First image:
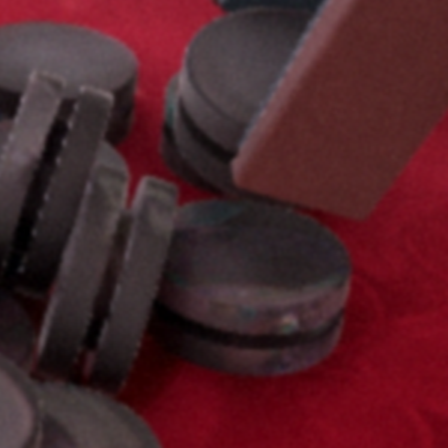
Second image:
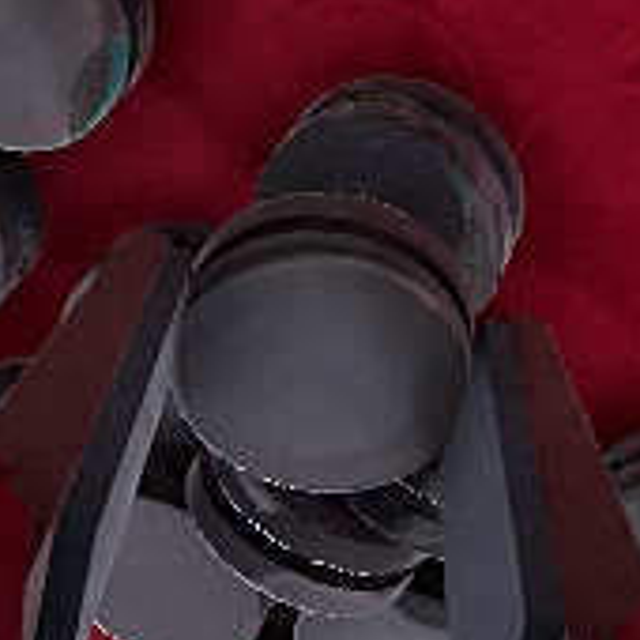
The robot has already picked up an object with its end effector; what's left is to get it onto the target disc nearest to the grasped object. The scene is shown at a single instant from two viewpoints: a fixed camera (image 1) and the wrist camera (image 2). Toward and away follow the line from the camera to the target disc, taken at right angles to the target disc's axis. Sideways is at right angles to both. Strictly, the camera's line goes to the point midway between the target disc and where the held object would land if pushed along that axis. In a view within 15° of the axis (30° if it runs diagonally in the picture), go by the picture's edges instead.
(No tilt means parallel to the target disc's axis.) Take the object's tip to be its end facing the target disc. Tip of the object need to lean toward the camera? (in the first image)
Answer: Yes
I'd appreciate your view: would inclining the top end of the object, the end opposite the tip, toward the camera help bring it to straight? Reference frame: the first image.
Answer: No
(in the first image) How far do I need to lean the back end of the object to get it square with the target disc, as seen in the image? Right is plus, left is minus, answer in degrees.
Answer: -2.9°
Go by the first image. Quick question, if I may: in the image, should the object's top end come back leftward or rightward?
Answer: It should come back 2.9° leftward.
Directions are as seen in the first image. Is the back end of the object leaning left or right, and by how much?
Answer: Right, 2.9°
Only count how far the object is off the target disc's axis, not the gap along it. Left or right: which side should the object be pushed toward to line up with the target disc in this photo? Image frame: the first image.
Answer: left
